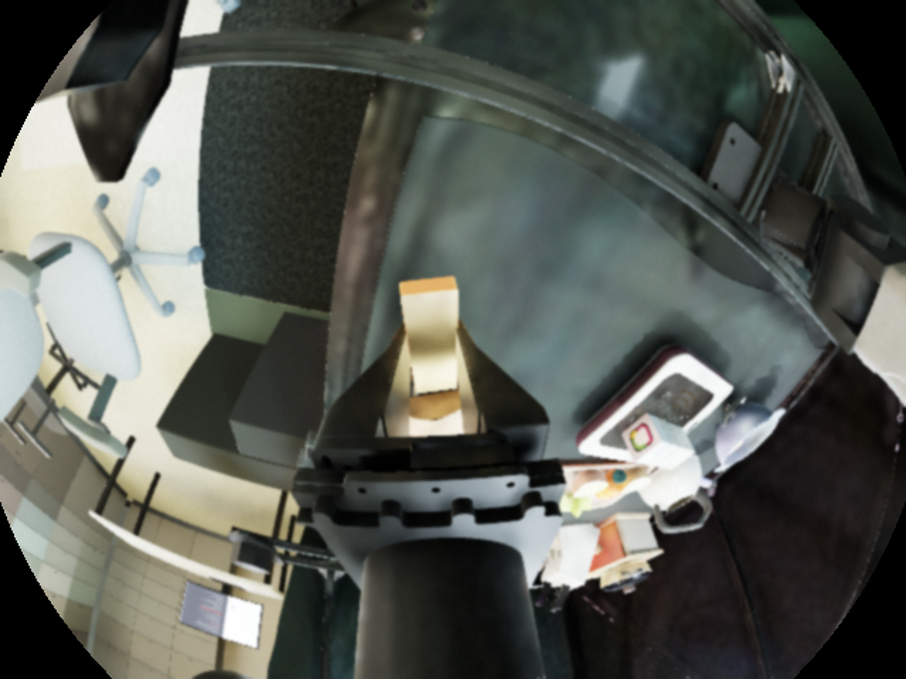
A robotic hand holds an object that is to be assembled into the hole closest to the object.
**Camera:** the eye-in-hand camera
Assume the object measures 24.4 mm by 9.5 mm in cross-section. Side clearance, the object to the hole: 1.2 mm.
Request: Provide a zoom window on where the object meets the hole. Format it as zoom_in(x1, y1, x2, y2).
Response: zoom_in(340, 240, 530, 430)
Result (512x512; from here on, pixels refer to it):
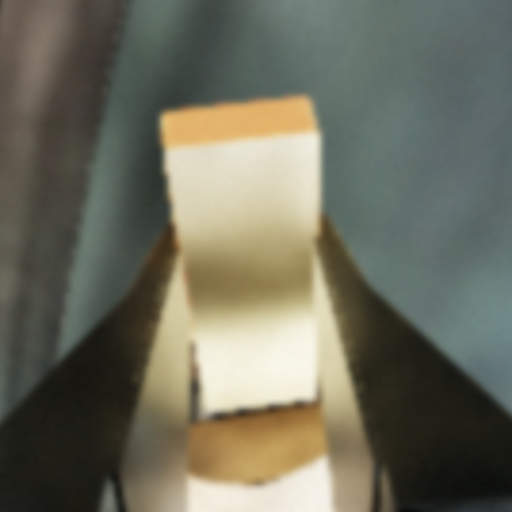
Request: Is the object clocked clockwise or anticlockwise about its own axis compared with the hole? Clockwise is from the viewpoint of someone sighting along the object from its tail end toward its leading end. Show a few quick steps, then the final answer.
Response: Across its leading end, its midline runs from (204, 395) to (313, 381)
Matched to the hole, that would run from (204, 391) to (314, 385)
So it's rolled about 5° anticlockwise
Final answer: anticlockwise
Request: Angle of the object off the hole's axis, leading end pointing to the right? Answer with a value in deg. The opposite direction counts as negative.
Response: -8
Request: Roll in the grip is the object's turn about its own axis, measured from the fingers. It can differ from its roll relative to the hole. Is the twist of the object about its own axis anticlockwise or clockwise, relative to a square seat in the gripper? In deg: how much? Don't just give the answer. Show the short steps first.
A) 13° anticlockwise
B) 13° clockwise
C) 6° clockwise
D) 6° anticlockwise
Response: Across its leading end, its midline runs from (204, 395) to (313, 381)
Square in the fingers, that would run from (204, 391) to (314, 386)
So it's rolled about 6° anticlockwise
Final answer: D
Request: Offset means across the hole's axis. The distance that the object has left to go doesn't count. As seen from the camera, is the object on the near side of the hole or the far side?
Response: near
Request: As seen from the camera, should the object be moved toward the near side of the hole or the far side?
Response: far
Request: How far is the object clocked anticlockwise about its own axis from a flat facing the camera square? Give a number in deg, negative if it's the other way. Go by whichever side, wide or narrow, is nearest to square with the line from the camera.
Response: 3
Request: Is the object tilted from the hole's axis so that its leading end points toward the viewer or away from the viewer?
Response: away
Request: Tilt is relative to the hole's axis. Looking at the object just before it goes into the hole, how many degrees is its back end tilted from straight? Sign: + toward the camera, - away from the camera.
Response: +12°
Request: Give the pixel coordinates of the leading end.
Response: (259, 388)
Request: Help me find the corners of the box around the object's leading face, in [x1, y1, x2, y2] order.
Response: [202, 364, 317, 413]
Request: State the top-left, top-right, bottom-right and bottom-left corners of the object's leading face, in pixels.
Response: (202, 378), (310, 364), (317, 399), (206, 413)
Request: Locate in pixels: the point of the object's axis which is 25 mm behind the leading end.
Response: (253, 318)
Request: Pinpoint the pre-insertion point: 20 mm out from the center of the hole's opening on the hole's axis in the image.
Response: (233, 328)
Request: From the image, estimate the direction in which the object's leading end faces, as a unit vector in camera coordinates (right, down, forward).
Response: [0.00, 0.66, 0.75]
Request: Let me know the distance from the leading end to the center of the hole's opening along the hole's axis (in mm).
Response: 4.4
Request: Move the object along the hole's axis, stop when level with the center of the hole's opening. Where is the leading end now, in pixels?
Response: (263, 401)
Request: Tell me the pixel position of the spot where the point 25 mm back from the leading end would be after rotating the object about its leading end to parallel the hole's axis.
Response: (231, 305)
